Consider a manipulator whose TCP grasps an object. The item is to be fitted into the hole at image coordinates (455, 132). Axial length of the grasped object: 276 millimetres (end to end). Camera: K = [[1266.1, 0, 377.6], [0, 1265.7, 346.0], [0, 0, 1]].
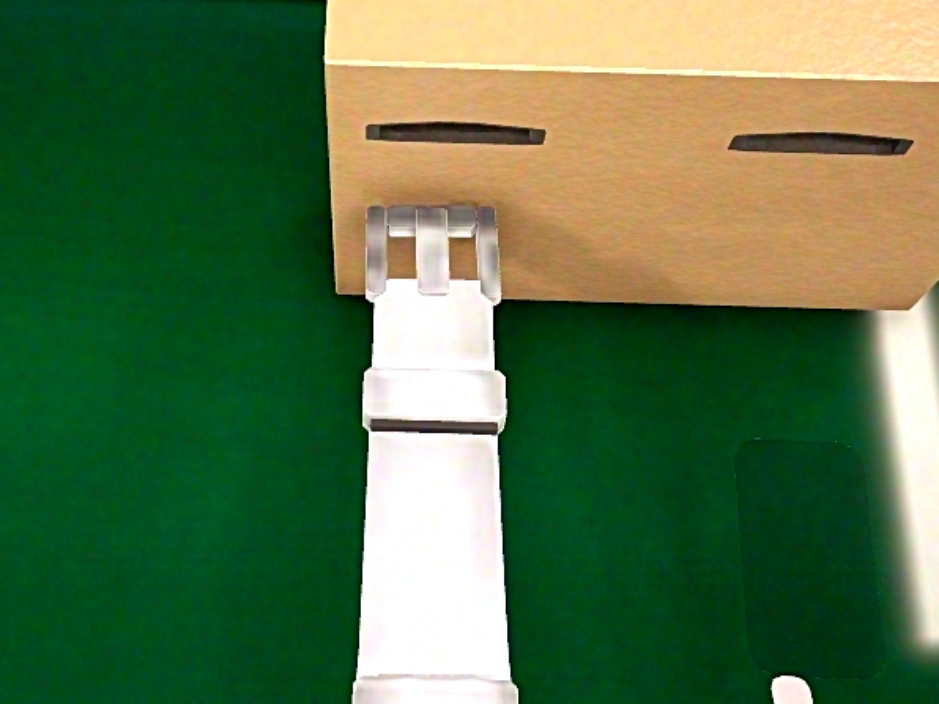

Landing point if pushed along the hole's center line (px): (432, 196)
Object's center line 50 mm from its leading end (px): (426, 488)

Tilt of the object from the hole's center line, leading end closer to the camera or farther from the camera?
Farther
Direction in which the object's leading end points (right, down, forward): [0.04, -0.84, 0.55]
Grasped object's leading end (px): (432, 205)
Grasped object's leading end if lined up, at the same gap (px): (455, 143)
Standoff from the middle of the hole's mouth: 2 mm

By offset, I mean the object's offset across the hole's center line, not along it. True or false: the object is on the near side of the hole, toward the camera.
False

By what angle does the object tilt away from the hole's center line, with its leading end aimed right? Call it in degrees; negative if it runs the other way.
0
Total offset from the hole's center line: 19 mm
